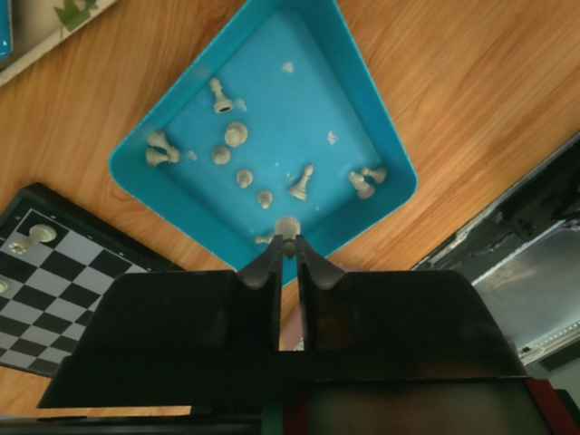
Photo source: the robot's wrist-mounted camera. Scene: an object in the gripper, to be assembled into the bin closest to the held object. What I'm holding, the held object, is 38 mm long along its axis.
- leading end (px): [287, 226]
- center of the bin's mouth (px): [281, 181]
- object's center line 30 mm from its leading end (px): [289, 251]
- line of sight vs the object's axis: 33 degrees
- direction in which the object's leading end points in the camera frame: [-0.06, -0.50, 0.86]
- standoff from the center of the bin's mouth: 17 mm
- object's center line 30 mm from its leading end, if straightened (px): [292, 249]
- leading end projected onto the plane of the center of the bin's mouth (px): [284, 216]
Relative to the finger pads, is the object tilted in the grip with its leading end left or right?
left
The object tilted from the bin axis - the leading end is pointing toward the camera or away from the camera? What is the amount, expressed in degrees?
toward, 1 degree
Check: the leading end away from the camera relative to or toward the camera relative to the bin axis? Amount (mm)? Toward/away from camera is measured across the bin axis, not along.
away, 31 mm
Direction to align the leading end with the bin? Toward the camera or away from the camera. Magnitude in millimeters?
toward, 31 mm
